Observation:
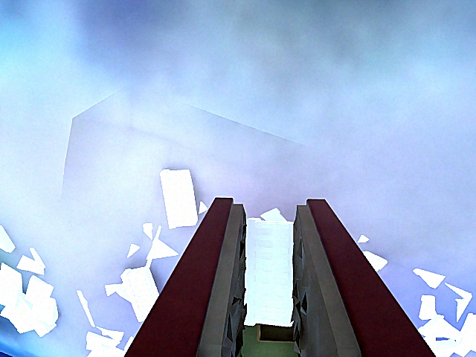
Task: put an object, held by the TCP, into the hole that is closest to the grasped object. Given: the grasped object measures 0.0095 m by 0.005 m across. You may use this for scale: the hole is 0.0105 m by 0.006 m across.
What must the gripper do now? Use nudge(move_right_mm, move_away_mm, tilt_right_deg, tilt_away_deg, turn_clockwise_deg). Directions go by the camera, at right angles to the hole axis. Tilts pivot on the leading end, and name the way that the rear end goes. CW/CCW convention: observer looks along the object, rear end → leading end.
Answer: nudge(2.9, 8.5, -1, -19, -11)
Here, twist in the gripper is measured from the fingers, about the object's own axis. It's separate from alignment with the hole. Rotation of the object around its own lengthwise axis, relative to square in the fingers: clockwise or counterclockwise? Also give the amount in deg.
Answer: 12° clockwise
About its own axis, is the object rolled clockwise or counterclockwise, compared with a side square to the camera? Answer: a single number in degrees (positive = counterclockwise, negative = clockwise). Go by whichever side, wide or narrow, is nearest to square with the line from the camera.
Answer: -11
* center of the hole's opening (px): (282, 332)
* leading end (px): (269, 323)
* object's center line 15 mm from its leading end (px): (269, 246)
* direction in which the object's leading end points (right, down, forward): [-0.02, 1.00, -0.05]
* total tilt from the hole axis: 19°
